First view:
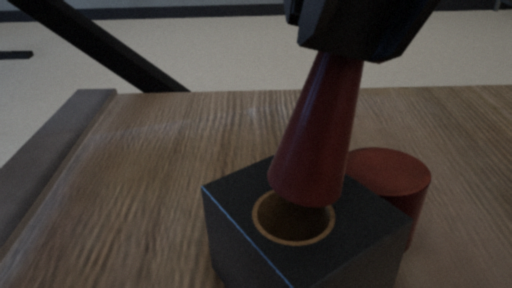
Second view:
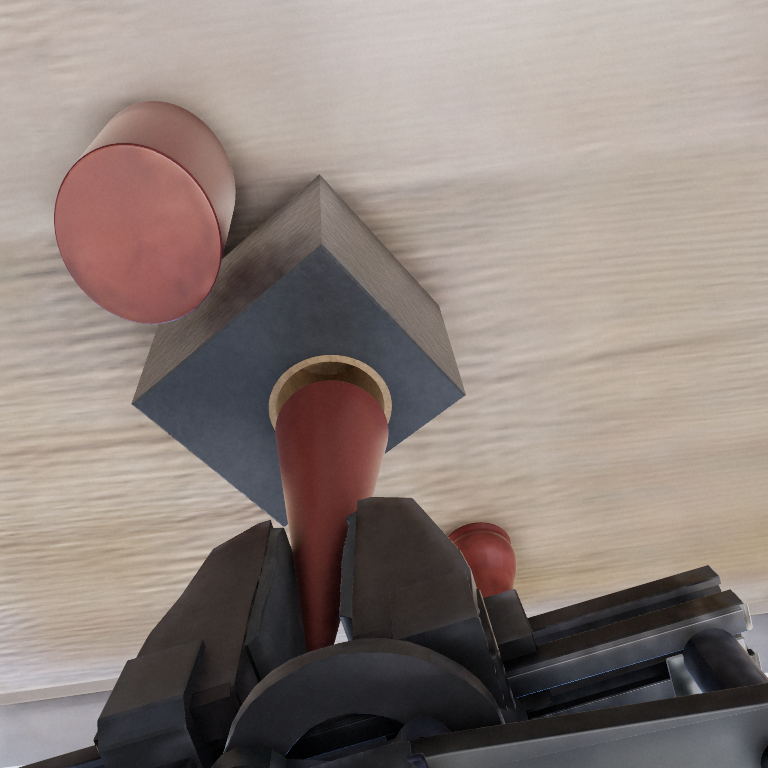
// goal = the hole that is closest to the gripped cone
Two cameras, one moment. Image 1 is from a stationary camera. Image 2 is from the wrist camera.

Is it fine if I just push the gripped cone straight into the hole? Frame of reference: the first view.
Not yet. Tilt the gripped cone's back end 10° left and 3° toward the camera, pivoting on its leading end. Move the gripped cone 3 mm left. Then push it straight in.
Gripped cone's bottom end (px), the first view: (303, 182)
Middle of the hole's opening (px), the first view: (293, 213)
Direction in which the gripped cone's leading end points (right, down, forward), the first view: [-0.16, 0.83, 0.53]
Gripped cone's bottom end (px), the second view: (332, 432)
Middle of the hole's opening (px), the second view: (330, 408)
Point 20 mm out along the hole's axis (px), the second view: (332, 458)
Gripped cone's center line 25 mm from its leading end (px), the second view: (329, 484)
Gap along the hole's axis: 14 mm
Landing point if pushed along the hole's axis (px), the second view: (330, 397)
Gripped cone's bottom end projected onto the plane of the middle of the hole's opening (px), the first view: (302, 214)
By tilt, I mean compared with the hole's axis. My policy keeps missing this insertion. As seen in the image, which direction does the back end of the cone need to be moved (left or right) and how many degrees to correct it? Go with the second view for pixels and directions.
Right, 2 degrees
